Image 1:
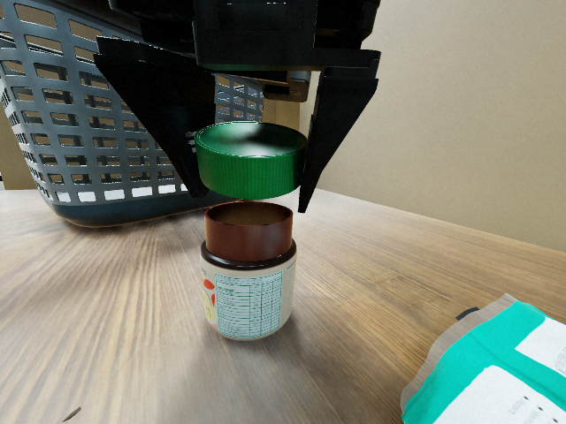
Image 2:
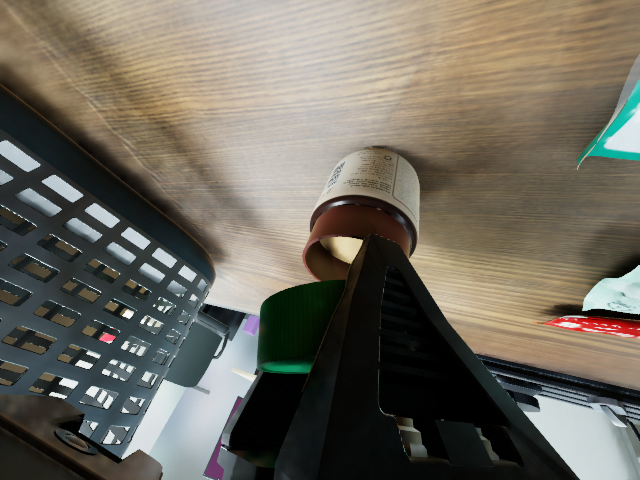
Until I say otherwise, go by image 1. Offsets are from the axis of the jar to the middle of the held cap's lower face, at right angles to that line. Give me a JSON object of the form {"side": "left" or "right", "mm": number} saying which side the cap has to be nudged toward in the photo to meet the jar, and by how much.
{"side": "left", "mm": 2}

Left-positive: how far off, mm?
-2 mm

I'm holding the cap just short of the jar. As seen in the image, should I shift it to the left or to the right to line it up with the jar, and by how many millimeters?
To the left, 2 mm

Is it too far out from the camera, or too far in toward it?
Too far out from the camera, 5 mm.

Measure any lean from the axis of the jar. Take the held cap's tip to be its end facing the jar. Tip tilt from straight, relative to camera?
21° away from the camera.

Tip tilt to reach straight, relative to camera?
21° toward the camera.
